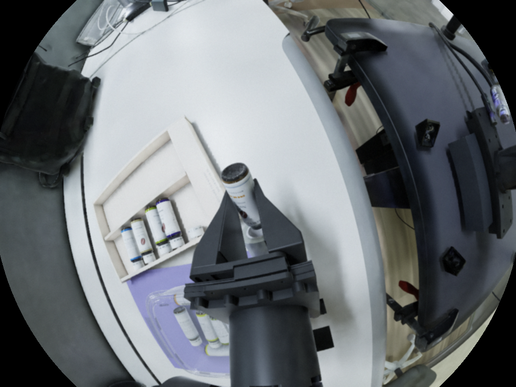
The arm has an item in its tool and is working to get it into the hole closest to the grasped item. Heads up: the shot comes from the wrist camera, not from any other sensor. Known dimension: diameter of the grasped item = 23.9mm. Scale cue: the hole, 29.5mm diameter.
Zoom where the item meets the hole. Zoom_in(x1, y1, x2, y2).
zoom_in(190, 100, 330, 240)
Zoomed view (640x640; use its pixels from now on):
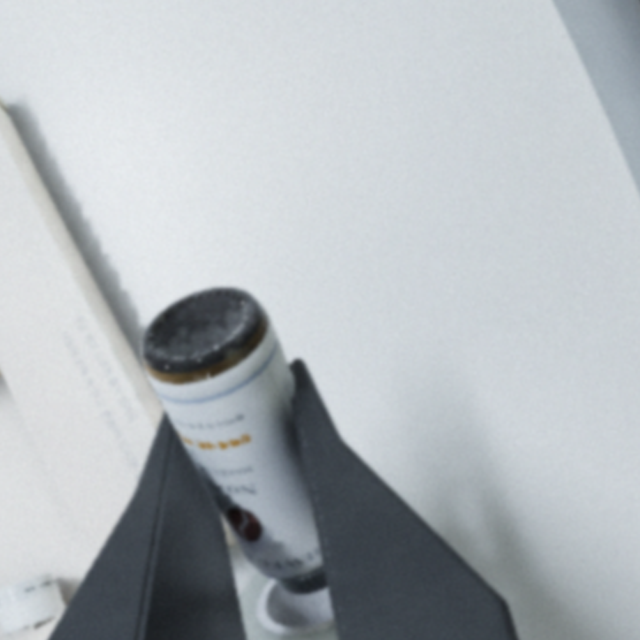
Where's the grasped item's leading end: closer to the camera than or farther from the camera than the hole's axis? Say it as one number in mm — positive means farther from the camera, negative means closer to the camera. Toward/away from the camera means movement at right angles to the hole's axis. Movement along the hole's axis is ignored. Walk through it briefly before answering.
Leading end at (308, 562), hole at (321, 585)
Gap along the axis ≈ 10.1 mm
Pushed straight in, it lands at (325, 595)
Its miss has a component of 10.7 px closer to the camera
Scale that way ≈ 2.27 px/mm
Offset = 10.7 / 2.27 = 4.7 mm
Answer: -4.7
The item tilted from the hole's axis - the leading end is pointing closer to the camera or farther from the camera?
farther
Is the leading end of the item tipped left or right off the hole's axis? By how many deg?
left, 1°
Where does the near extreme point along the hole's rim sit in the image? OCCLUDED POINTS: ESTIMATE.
(338, 616)
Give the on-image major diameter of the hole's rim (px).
123 px
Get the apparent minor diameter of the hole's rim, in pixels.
66 px
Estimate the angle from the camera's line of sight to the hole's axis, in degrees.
58°
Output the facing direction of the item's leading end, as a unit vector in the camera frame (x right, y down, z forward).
[0.27, 0.69, 0.67]
